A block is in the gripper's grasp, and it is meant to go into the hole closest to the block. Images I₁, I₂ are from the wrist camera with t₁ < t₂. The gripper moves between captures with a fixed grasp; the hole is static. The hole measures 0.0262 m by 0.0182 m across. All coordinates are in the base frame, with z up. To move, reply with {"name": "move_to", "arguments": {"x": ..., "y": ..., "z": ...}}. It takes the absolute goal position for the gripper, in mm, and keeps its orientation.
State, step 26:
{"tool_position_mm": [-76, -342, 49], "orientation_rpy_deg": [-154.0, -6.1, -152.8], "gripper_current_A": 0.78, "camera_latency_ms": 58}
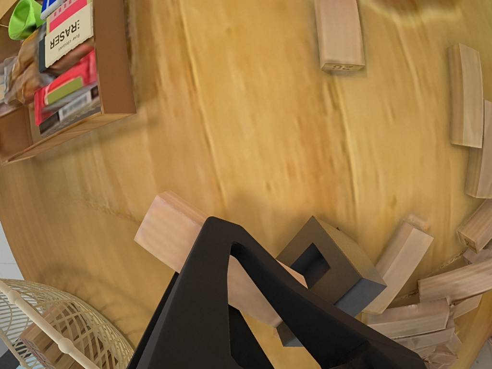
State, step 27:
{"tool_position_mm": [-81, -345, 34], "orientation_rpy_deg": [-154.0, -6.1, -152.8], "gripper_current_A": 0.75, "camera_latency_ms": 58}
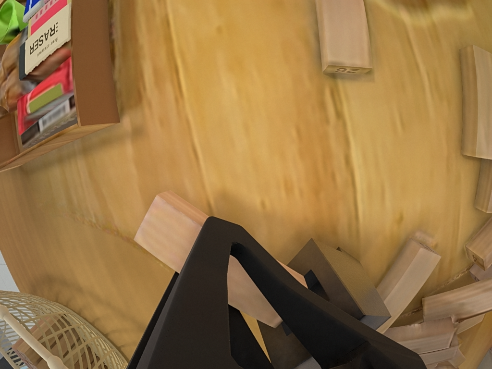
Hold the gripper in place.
{"name": "move_to", "arguments": {"x": -81, "y": -345, "z": 34}}

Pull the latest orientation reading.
[-154.0, -6.1, -152.8]
